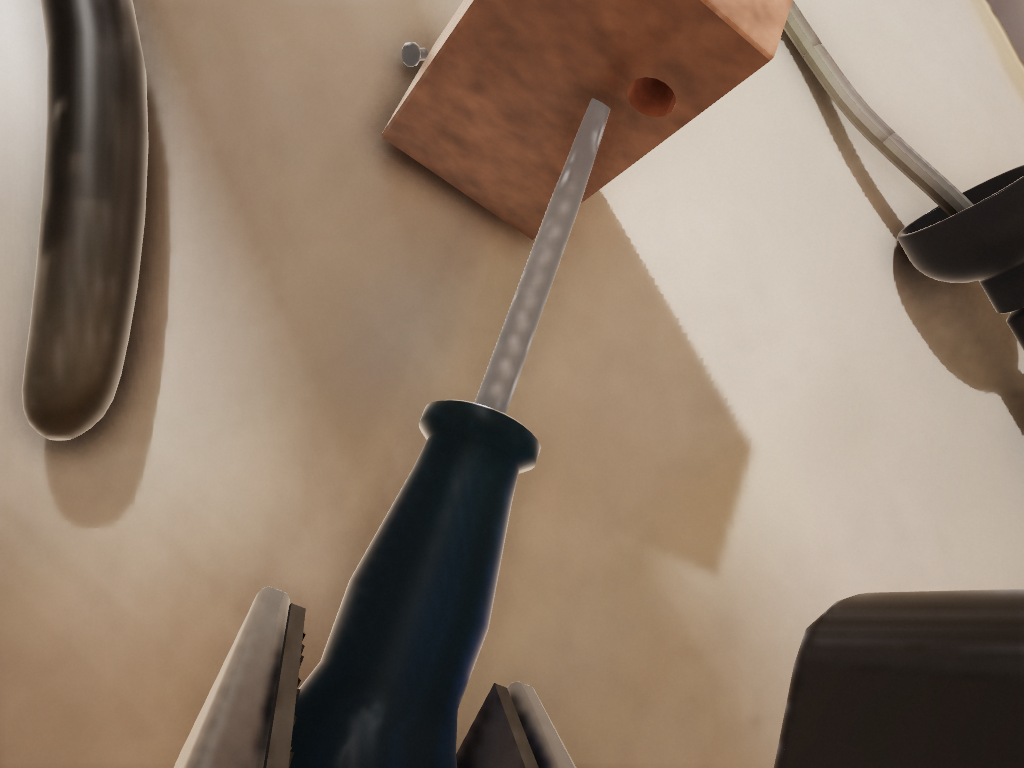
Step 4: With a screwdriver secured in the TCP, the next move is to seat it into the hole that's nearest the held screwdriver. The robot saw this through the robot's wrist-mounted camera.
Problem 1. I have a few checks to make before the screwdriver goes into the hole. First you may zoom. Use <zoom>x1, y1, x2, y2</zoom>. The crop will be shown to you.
<zoom>500, 40, 710, 250</zoom>
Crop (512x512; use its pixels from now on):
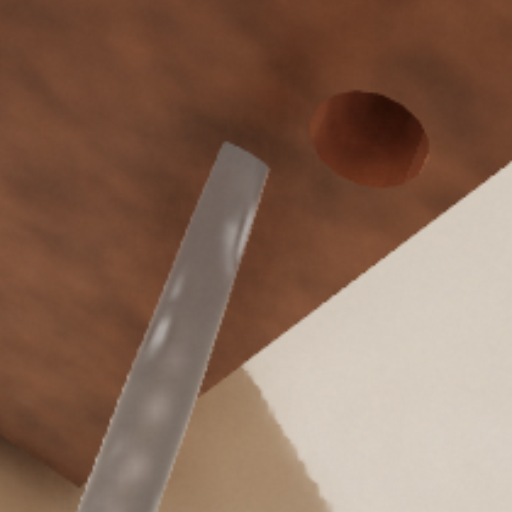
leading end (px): [246, 155]
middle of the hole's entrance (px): [369, 140]
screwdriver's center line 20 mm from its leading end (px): [170, 364]
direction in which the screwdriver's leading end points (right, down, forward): [0.31, -0.87, 0.39]
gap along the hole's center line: 0.22 cm
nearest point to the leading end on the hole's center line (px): [360, 161]
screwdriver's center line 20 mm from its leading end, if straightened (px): [156, 357]
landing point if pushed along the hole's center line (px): [255, 134]

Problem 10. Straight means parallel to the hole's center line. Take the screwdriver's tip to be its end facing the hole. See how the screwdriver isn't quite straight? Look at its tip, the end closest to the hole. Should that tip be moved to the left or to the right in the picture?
Right

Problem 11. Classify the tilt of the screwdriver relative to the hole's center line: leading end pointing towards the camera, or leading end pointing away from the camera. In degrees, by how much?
0.6° towards

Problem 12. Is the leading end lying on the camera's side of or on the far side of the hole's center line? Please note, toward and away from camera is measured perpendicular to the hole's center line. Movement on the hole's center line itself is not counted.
far side

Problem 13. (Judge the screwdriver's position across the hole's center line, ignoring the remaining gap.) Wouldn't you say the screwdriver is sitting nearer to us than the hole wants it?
No
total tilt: 3.2°
